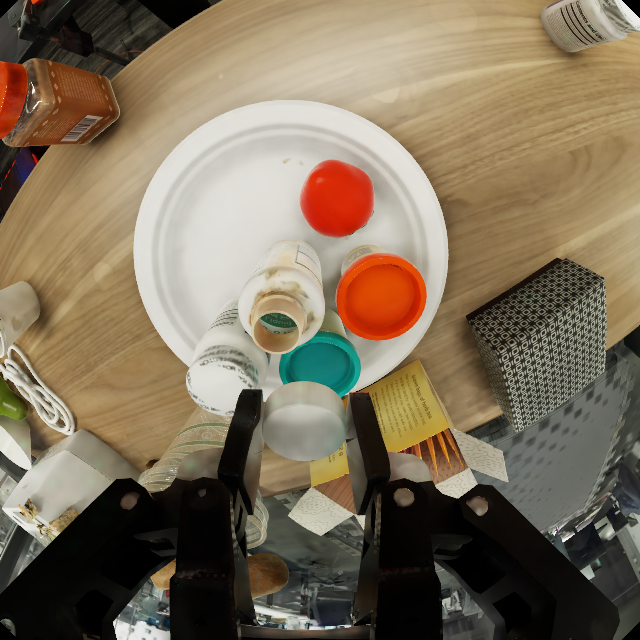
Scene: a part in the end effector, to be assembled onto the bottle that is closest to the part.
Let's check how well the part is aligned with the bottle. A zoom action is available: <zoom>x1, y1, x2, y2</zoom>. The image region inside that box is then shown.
<zoom>210, 310, 390, 490</zoom>
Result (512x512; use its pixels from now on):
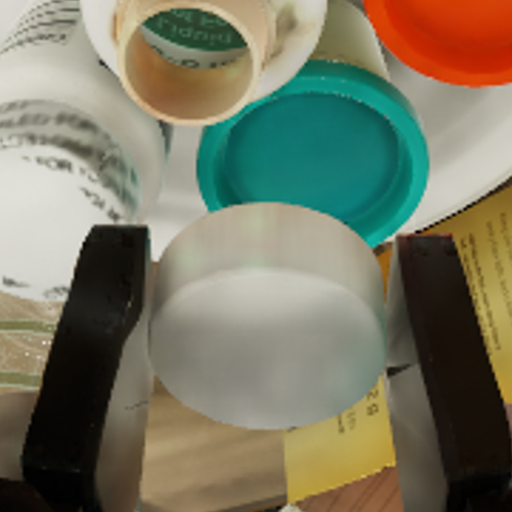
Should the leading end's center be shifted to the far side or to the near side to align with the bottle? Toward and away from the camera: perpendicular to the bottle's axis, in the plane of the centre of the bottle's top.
Near side
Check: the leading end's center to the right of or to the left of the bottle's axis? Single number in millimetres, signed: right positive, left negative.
14.1
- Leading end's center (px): (269, 290)
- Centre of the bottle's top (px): (188, 66)
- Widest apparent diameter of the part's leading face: 228 px
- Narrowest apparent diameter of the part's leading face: 164 px
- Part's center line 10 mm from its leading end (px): (266, 351)
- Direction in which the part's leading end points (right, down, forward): [-0.02, -0.43, 0.90]
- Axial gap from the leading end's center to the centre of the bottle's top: 35.0 mm
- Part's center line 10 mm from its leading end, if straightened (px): (266, 352)
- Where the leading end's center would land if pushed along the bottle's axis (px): (275, 128)
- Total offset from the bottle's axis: 16.6 mm
